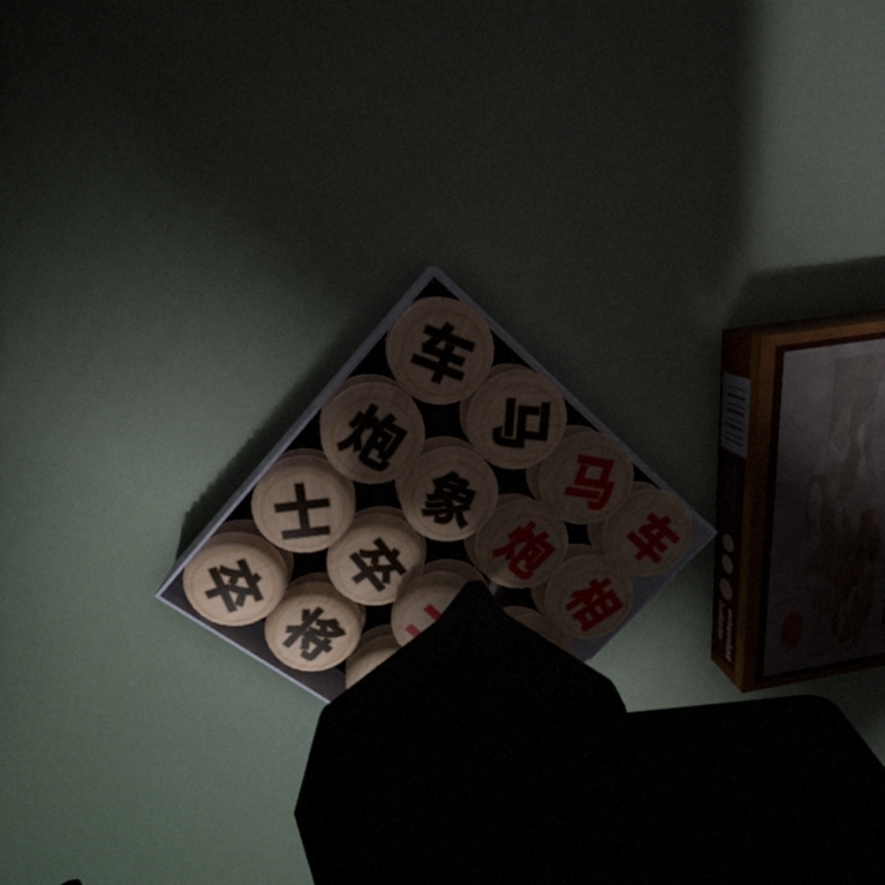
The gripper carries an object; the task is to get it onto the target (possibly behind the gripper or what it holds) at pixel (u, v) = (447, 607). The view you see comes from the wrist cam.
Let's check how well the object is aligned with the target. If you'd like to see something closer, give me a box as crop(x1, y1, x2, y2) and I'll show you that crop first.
crop(280, 500, 490, 710)
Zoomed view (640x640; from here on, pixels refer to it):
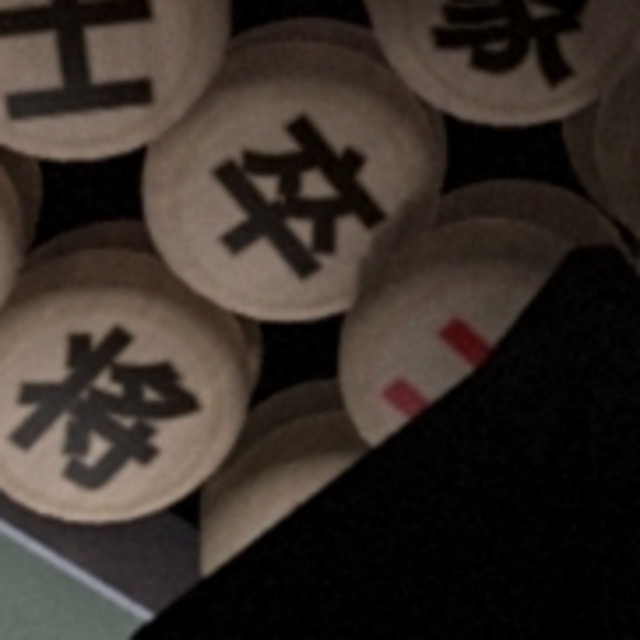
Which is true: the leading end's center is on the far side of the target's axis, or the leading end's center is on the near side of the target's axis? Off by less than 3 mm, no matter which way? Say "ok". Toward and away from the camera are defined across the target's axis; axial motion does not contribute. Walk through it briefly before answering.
Leading end at [486, 332], target at [511, 328]
Gap along the axis ≈ 8.2 mm
Pushed straight on, it lands at [474, 286]
Its miss has a component of 50.2 px to the near side
Scale that way ≈ 8.99 px/mm
Offset = 50.2 / 8.99 = 5.6 mm
Answer: near side
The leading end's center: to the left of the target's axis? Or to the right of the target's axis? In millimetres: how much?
left, 2.4 mm
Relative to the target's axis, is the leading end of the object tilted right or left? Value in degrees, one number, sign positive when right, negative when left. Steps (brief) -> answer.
Leading end at [486, 332]
10 mm back along its center line: [490, 397]
If it were straight, that would be at [501, 395]
The difference has a component of 10.8 px left
At about 11.52 px/mm, that's 10.8 / 11.52 = 0.9 mm
Its rear end leans asin(0.9 / 10) = 5° that way, so its leading end points right
Answer: 5
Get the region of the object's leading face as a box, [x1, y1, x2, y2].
[349, 211, 621, 449]
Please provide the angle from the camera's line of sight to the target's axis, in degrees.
33°
